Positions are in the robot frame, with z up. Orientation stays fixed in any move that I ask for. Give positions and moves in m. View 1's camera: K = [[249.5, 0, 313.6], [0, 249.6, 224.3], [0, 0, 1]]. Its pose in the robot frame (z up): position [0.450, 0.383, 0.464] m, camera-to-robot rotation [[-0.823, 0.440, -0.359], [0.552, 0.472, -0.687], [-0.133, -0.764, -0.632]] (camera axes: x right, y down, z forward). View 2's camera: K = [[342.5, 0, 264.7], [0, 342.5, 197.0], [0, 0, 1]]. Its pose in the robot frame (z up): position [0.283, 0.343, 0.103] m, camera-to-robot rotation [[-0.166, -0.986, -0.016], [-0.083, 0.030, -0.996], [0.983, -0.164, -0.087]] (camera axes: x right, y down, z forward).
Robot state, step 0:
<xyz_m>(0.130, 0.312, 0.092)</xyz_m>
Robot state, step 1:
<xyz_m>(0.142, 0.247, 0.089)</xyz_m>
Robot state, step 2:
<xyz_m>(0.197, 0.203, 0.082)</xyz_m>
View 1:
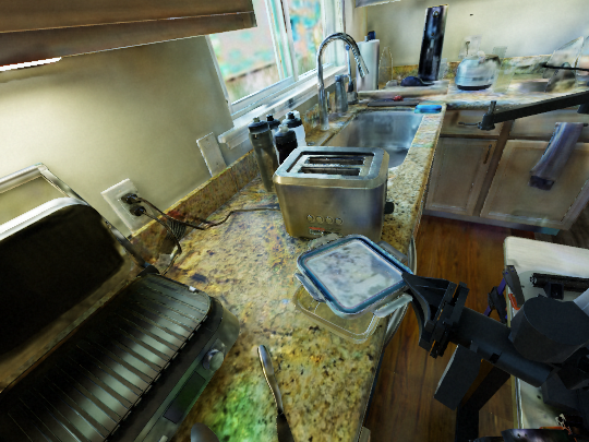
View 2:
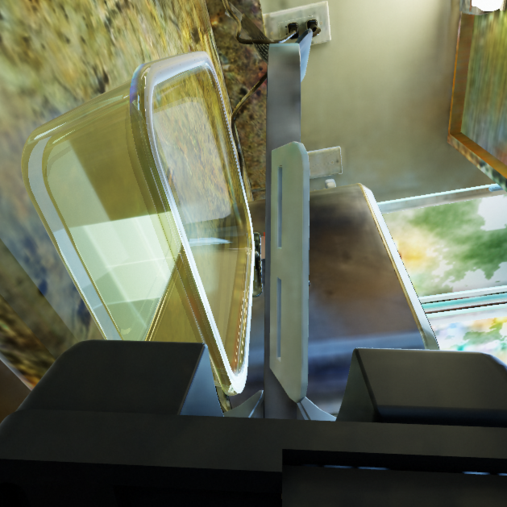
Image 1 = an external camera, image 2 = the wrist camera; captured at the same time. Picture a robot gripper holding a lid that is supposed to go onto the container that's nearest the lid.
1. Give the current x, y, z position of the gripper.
(0.197, 0.203, 0.082)
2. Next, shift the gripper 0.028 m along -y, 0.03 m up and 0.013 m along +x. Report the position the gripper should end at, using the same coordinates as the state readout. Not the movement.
(0.210, 0.175, 0.112)
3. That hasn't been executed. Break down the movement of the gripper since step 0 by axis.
(0.067, -0.109, -0.010)
